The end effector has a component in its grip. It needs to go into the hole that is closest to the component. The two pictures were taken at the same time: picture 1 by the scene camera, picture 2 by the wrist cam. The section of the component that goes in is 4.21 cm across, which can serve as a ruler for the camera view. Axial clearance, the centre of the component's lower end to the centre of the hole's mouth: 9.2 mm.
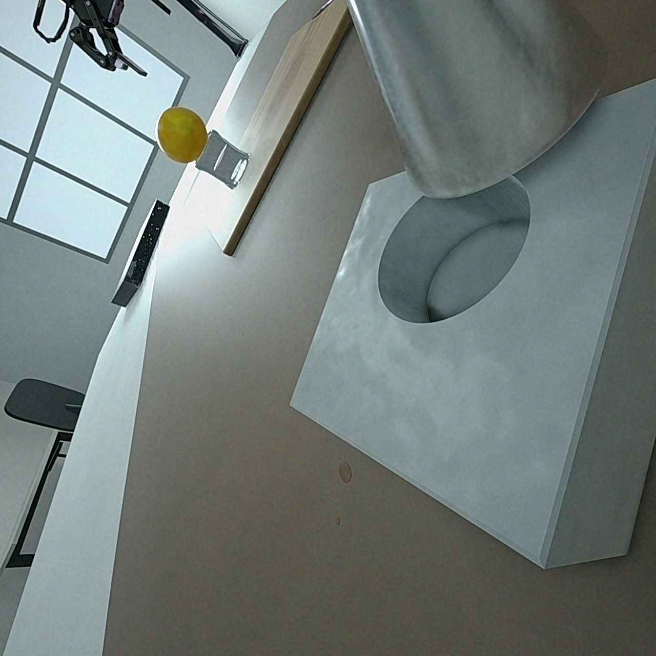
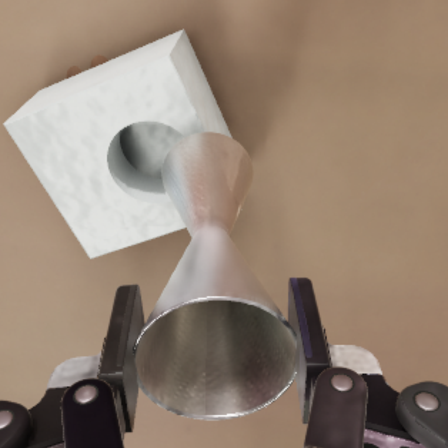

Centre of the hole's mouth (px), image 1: (440, 245)
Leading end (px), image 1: (490, 120)
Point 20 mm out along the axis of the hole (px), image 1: (390, 204)
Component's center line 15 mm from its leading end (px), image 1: (459, 62)
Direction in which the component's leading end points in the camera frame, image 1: [0.69, 0.43, 0.58]
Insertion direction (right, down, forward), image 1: [0.76, 0.33, 0.56]
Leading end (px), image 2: (207, 174)
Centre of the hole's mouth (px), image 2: (152, 163)
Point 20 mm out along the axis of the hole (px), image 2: (143, 183)
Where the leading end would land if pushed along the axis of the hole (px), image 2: (209, 165)
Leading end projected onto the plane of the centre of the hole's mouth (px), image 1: (508, 146)

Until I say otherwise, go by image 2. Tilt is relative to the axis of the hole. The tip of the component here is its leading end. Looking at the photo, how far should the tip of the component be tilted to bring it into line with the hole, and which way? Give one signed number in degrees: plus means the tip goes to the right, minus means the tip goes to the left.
6.4°

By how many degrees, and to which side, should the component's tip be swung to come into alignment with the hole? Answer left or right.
6.4 degrees, right

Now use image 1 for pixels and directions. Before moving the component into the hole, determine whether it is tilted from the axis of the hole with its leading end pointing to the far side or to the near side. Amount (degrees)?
2.5° to the near side

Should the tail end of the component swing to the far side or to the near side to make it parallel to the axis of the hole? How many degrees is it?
2.5° to the near side
